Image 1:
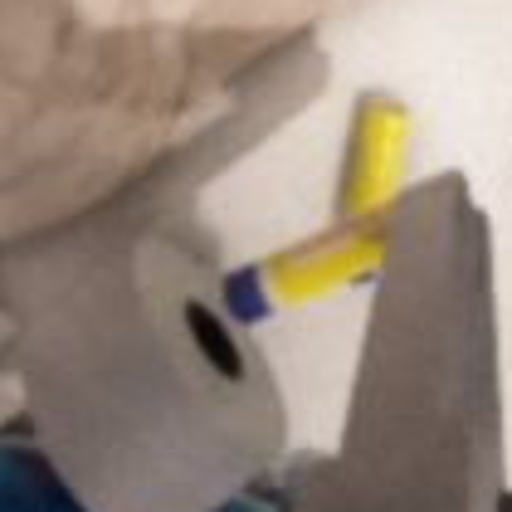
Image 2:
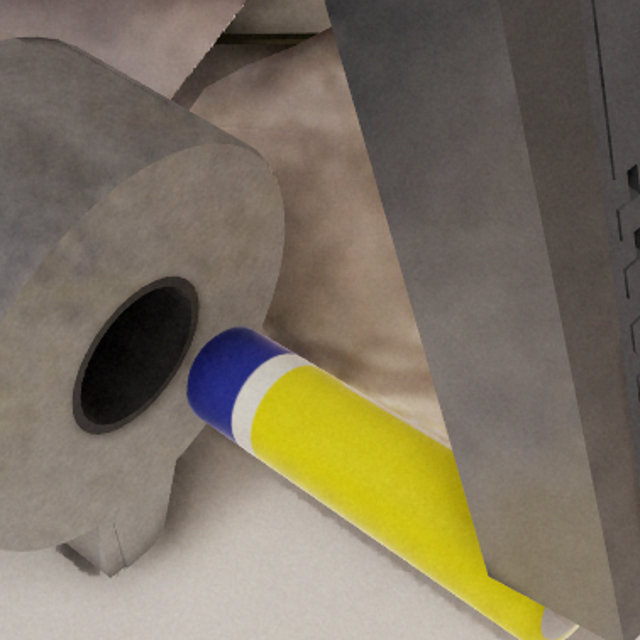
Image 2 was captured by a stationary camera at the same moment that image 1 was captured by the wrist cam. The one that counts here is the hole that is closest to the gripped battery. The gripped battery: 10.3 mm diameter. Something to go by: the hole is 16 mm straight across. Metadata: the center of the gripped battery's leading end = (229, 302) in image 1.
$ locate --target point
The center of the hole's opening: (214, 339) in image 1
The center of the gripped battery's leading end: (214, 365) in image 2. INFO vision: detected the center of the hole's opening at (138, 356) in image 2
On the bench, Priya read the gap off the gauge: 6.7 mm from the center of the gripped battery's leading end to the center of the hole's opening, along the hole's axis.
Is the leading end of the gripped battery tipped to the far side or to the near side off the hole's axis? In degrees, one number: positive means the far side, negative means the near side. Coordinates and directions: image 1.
+10
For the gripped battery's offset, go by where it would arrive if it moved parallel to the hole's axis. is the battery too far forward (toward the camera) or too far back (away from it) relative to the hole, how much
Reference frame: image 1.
too far forward, 1.8 mm
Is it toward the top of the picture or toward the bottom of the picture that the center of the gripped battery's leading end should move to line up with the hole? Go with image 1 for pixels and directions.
down
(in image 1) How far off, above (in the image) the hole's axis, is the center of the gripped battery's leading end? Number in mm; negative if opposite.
+3.6
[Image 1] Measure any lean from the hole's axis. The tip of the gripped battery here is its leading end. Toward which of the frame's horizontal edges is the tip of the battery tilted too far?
Toward the top edge
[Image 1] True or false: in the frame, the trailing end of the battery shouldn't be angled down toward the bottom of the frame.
True
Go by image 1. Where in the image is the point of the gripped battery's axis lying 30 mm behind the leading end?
(370, 238)
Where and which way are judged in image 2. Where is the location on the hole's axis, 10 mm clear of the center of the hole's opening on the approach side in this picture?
(212, 408)
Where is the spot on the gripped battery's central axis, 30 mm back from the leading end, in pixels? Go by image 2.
(438, 509)
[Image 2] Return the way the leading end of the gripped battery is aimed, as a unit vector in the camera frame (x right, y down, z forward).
[-0.66, -0.40, 0.63]
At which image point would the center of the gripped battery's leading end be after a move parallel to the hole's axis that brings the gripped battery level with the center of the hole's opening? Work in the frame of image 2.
(165, 332)
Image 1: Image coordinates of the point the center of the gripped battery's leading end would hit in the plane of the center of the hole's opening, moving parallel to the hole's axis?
(201, 325)
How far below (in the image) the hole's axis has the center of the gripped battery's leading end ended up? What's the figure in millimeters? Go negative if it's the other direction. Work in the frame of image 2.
-3.6
